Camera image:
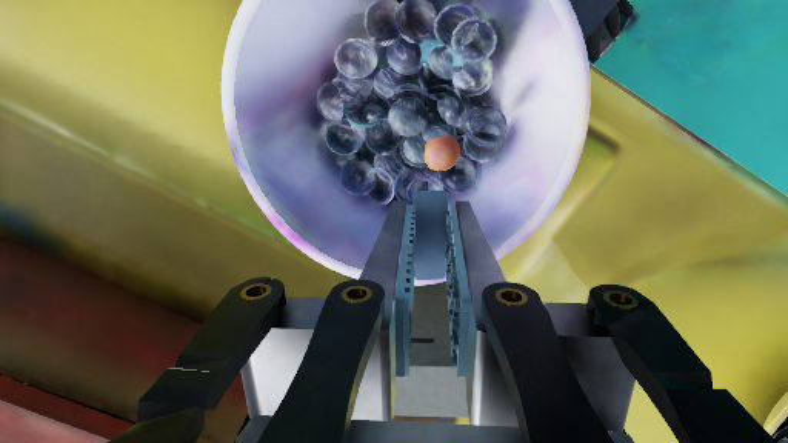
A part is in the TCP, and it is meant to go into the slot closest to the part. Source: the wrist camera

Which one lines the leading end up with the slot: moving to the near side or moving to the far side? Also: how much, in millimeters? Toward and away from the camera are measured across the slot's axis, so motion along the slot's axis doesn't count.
far side, 7.0 mm
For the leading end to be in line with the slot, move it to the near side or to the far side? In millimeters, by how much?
far side, 7.0 mm
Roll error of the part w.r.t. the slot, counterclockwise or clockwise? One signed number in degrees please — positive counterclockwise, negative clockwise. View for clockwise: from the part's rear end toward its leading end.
6
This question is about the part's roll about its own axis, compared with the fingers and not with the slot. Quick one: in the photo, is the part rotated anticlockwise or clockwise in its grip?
It's rotated anticlockwise in its grip.
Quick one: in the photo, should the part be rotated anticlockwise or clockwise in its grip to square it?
It should be rotated clockwise in its grip.
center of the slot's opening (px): x=418, y=340
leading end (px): x=429, y=279
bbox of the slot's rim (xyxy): [403, 337, 433, 343]
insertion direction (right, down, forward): [0.00, 0.91, 0.42]
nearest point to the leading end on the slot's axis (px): x=420, y=268
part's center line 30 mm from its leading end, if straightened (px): x=432, y=203
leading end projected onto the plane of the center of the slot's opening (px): x=426, y=352
